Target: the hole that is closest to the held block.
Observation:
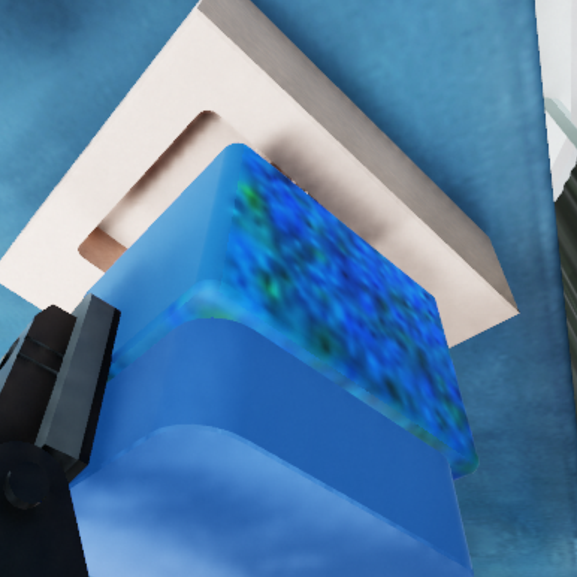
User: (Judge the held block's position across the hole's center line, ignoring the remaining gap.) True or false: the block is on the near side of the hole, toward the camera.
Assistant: True
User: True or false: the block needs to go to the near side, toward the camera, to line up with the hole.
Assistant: False
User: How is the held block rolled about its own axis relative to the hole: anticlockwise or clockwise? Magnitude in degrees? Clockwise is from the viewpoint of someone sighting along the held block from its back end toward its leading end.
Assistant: anticlockwise, 1°
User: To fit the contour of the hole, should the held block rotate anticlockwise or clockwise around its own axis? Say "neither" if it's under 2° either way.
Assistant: neither
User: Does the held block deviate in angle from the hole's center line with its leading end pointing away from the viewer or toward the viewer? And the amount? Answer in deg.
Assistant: toward, 1°
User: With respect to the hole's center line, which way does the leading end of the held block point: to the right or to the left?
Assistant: left
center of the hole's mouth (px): (221, 256)
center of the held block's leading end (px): (250, 300)
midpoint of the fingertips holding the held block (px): (217, 411)
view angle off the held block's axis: 45°
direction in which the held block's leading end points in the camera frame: [0.12, -0.65, 0.75]
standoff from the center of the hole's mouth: 22.6 mm
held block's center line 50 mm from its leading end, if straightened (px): (222, 490)
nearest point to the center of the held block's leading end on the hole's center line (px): (208, 309)
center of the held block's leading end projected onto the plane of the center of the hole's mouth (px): (259, 246)
